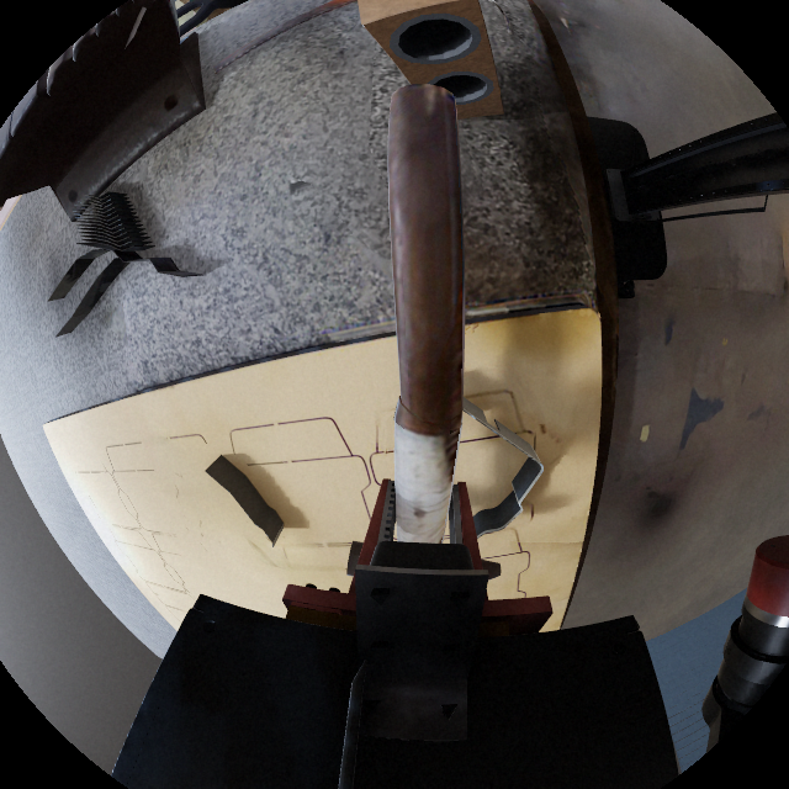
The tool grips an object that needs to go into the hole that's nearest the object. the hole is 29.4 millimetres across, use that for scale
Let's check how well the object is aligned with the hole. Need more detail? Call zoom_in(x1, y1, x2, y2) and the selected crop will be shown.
zoom_in(170, 0, 620, 450)
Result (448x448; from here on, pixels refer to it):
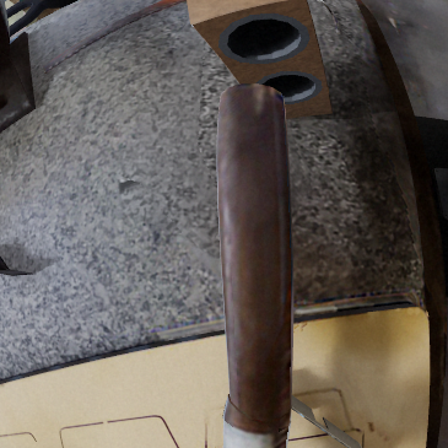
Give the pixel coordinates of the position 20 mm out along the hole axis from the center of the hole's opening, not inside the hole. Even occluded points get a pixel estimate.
[272, 74]
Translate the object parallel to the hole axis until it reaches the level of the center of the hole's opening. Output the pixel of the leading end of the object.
[243, 55]
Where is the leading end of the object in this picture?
[251, 98]
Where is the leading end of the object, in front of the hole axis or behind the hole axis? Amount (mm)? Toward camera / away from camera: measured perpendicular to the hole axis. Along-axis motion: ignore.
8.8 mm behind
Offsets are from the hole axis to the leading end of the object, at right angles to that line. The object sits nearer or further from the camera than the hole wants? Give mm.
Further, 8.8 mm.
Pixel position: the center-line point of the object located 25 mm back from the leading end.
[253, 149]
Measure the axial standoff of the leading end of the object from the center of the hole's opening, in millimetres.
25.2
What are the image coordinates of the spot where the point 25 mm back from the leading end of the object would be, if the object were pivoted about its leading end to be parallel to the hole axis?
[260, 148]
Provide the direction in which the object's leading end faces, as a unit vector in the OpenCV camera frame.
[-0.01, -0.94, -0.34]
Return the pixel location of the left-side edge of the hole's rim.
[227, 46]
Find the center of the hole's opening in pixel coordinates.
[264, 40]
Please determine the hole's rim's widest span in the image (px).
74
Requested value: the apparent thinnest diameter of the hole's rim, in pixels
40
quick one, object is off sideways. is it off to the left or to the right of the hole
to the left
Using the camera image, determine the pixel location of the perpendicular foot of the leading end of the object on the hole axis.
[274, 84]
